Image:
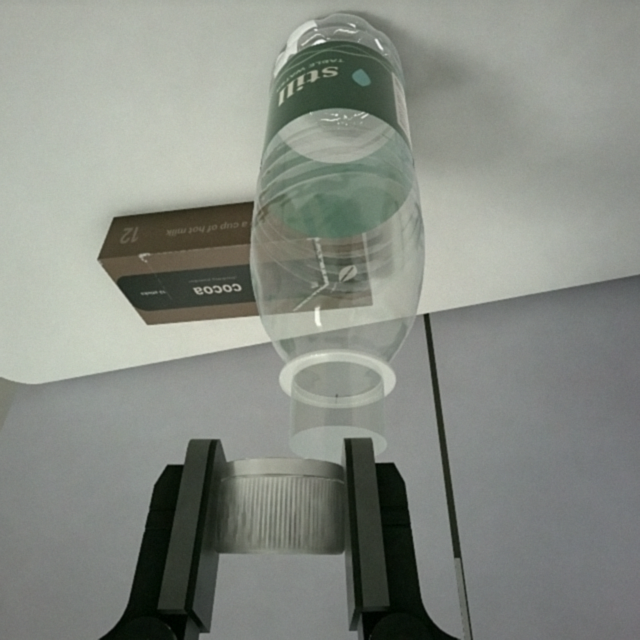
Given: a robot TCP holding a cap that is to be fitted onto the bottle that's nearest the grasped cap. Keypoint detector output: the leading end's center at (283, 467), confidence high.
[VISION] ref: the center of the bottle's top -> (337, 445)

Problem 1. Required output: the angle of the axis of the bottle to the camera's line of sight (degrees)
69
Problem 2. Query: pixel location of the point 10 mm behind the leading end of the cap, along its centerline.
(281, 510)
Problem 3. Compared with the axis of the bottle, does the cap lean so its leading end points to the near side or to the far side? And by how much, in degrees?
10° to the near side
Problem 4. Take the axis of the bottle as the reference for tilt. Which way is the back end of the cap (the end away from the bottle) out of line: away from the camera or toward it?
Away from the camera
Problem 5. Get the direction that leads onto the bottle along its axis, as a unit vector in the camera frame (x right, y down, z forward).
[0.01, -0.82, 0.58]
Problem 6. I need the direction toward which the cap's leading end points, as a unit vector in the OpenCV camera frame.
[0.01, -0.91, 0.42]
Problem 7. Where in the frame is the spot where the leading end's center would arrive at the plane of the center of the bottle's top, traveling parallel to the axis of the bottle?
(284, 443)
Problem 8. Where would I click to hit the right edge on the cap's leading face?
(344, 468)
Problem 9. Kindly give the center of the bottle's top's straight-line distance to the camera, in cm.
13.6 cm
